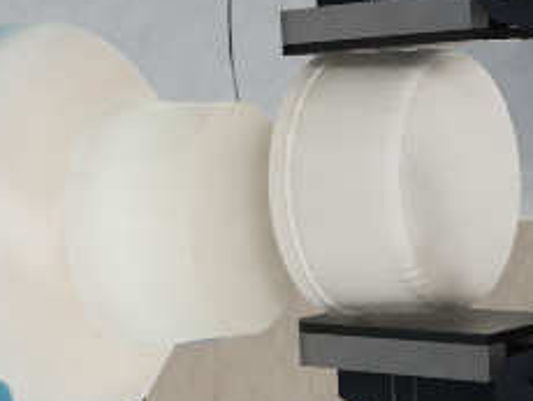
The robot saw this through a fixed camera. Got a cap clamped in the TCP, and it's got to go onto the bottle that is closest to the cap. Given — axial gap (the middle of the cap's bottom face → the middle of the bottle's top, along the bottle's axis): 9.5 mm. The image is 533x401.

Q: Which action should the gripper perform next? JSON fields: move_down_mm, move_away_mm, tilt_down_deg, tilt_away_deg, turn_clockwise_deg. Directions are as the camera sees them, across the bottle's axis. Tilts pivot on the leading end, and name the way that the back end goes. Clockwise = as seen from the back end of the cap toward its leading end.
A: {"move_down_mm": 4.1, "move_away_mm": -13.0, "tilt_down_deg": -2, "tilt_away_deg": 5, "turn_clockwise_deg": 0}
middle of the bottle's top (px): (246, 217)
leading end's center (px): (341, 184)
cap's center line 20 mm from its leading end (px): (457, 180)
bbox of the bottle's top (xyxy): [186, 101, 301, 334]
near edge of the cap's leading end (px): (267, 187)
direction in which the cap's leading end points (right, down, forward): [-0.83, 0.02, 0.55]
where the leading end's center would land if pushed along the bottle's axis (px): (285, 187)
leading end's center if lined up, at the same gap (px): (303, 214)
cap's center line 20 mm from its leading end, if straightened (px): (462, 176)
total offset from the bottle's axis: 13.6 mm
